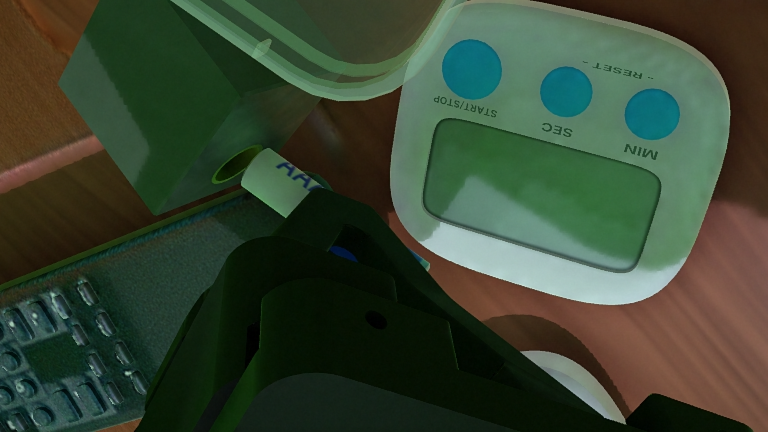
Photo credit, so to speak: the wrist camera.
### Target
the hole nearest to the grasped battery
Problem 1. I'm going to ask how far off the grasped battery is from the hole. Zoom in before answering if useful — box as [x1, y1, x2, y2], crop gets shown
[170, 80, 320, 230]
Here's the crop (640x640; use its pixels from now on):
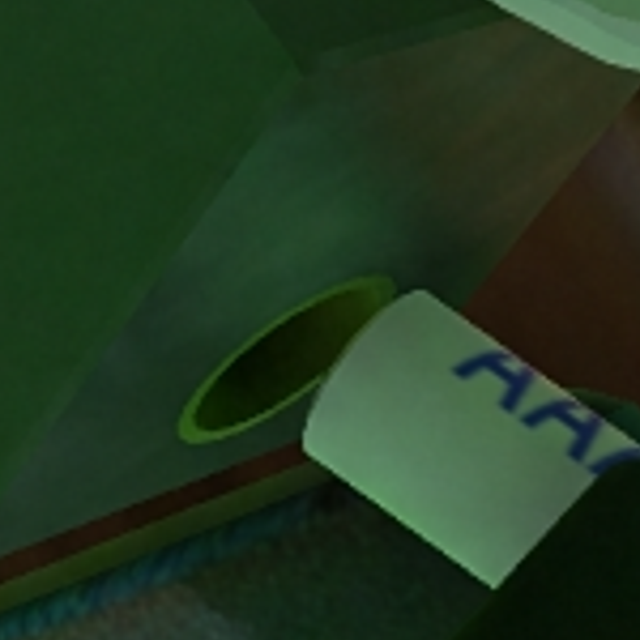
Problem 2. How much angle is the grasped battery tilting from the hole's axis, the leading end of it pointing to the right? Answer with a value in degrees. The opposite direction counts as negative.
-16
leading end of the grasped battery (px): (358, 366)
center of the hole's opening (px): (287, 359)
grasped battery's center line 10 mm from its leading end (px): (513, 478)
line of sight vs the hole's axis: 73 deg
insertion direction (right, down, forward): [-0.61, -0.78, 0.15]
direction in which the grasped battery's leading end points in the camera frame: [-0.81, -0.58, 0.11]
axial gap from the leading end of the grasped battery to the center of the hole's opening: 2.0 mm
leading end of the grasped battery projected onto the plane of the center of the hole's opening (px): (335, 336)
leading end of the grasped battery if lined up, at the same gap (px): (310, 390)
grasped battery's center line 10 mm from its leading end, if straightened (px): (473, 517)
